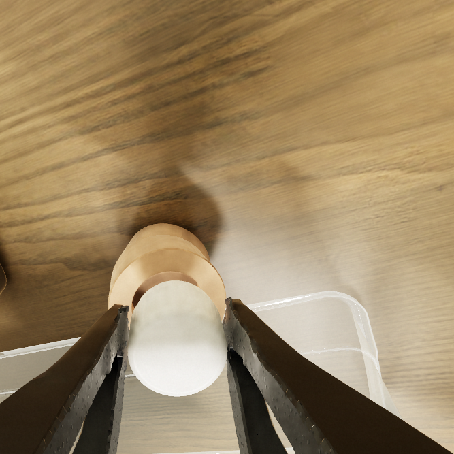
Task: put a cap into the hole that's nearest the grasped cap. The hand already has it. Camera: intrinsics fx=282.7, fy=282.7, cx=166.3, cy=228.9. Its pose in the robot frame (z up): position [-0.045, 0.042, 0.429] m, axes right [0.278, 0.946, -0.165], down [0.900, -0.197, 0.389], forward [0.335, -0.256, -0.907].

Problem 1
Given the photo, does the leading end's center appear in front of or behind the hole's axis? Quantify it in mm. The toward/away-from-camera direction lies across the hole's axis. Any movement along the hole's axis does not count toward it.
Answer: 4.6 mm in front
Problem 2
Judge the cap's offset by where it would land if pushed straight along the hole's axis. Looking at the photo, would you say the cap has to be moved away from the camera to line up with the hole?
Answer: Yes
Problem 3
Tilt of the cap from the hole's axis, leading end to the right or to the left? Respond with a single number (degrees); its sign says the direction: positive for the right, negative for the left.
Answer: 7.3
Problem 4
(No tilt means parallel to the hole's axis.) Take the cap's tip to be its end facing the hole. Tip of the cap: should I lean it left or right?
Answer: Left.
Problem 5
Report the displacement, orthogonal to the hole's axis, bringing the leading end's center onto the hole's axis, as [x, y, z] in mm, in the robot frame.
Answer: [4.6, -0.9, 0.8]
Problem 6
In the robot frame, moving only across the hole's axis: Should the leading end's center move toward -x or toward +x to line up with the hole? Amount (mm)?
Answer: 4.6 mm +x
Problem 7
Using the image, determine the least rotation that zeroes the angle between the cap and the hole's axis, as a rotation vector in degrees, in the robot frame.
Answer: [-7, 2, -1]
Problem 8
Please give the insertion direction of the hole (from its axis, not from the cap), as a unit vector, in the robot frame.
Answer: [0.10, -0.34, -0.94]
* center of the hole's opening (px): [168, 306]
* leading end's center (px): [175, 317]
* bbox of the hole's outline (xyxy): [131, 271, 205, 339]
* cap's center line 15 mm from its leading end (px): [176, 342]
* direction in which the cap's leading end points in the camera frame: [-0.01, -0.22, 0.98]
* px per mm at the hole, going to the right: 2.4
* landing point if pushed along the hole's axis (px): [168, 296]
